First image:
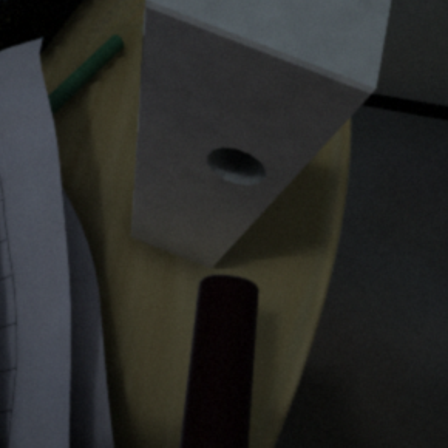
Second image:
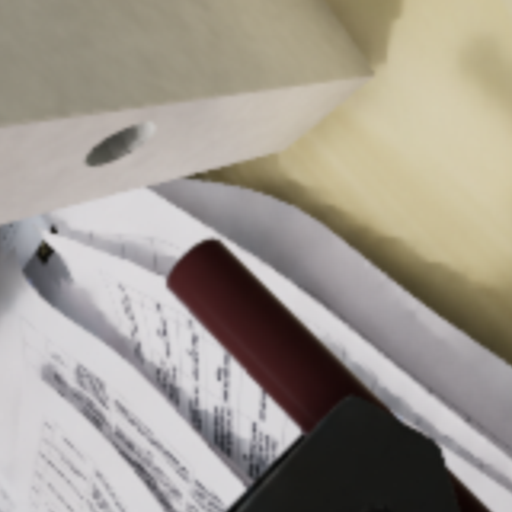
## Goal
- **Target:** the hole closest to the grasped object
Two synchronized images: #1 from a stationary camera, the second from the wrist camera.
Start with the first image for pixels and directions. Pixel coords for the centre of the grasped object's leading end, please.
[229, 277]
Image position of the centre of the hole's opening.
[236, 167]
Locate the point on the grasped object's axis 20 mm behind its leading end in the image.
[217, 406]
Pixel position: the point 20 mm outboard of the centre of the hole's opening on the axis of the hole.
[206, 253]
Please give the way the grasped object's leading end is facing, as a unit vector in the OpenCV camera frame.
[0.12, -0.93, 0.35]
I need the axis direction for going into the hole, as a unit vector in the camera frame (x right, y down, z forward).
[0.33, -0.83, 0.45]
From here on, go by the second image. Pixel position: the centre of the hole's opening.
[120, 144]
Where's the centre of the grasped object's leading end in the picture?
[187, 257]
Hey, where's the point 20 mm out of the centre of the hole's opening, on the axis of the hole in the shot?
[177, 241]
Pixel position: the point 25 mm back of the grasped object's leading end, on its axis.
[301, 374]
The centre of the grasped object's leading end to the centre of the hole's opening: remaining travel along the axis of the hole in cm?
2.41 cm
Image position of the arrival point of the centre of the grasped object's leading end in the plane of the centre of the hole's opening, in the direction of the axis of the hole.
[114, 133]
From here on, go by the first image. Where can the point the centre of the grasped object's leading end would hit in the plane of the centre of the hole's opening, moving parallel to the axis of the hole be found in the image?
[263, 165]
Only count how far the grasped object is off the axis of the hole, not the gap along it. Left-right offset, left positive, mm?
-5.3 mm
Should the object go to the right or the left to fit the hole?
It should go to the left.
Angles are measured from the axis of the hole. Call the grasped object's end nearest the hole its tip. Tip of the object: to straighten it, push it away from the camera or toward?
Away
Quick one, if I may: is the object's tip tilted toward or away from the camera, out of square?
Toward
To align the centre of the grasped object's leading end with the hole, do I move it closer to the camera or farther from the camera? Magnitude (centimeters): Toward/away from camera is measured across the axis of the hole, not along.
Farther, 0.44 cm
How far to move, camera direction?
4.4 mm away from the camera.
